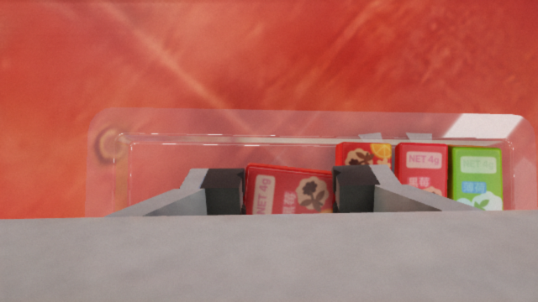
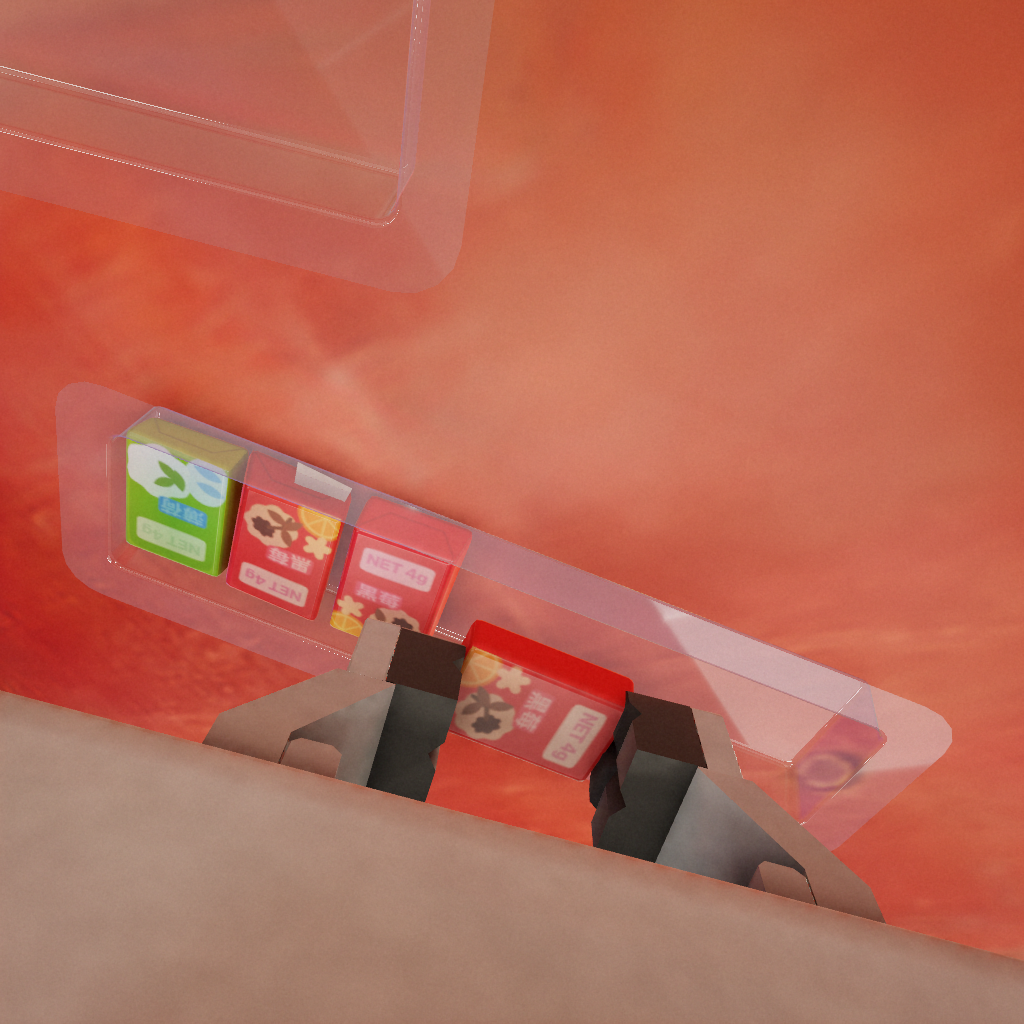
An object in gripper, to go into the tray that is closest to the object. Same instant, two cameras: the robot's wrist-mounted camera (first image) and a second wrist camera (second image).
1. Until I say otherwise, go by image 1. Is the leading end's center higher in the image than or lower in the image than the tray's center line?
lower
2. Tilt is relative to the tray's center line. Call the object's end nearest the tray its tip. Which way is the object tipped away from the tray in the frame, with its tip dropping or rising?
rising
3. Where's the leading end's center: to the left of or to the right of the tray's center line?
left
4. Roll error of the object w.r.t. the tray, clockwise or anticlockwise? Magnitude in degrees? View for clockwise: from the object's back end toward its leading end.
5° clockwise
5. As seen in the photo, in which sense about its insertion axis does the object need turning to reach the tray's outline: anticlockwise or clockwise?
anticlockwise
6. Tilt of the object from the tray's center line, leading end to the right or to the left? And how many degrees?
5° right
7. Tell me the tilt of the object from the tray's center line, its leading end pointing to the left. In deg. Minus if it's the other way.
-5
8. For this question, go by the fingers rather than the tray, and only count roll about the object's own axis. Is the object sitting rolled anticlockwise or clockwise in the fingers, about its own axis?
clockwise
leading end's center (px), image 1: (288, 194)
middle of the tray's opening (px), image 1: (319, 184)
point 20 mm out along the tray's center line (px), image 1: (332, 186)
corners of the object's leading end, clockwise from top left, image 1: (247, 161), (336, 171), (329, 227), (242, 217)
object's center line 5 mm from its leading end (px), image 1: (289, 198)
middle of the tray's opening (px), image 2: (477, 644)
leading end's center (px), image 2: (533, 685)
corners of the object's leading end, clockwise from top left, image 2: (475, 613), (636, 677), (586, 751), (433, 693)
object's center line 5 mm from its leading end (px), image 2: (531, 708)
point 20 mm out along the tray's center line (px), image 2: (440, 749)
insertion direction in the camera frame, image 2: [0.23, -0.62, 0.75]
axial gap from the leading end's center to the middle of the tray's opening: 5.8 mm
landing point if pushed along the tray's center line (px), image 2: (541, 656)
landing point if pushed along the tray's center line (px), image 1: (286, 193)
